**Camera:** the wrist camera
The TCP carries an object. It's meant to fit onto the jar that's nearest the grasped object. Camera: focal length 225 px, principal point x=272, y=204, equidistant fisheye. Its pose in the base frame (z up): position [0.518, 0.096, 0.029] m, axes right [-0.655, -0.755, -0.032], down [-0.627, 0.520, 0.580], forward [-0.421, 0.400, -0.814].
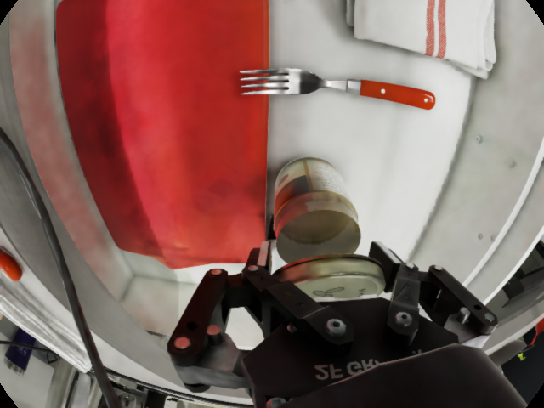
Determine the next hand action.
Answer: Swing the object's tail end 3 degrees right and 11 degrees closer to the camera, pivoting on its leading end. Shift the object 4 mm farther from the camera. Then slide it straight on.
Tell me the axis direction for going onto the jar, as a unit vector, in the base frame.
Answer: [0.00, 0.00, -1.00]
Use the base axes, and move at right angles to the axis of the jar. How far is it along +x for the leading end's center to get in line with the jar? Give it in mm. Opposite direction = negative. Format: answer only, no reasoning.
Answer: -3
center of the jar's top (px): x=319, y=244
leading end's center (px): x=326, y=282
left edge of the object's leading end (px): x=270, y=287
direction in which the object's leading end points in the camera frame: [0.03, -0.73, 0.68]
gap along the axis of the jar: 39 mm
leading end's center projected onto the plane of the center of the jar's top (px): x=319, y=240
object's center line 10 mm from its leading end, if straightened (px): x=328, y=295
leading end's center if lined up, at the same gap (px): x=326, y=286
